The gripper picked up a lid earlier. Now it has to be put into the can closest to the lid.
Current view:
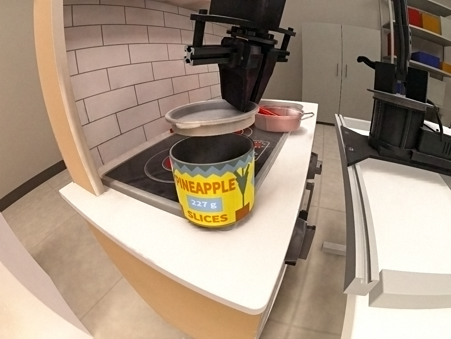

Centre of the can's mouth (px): [211, 145]
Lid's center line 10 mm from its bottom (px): [211, 107]
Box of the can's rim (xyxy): [171, 132, 251, 163]
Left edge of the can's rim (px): [171, 149]
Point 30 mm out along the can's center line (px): [207, 104]
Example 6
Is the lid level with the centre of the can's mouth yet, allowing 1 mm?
No
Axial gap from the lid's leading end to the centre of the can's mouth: 18 mm
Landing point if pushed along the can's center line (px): [215, 144]
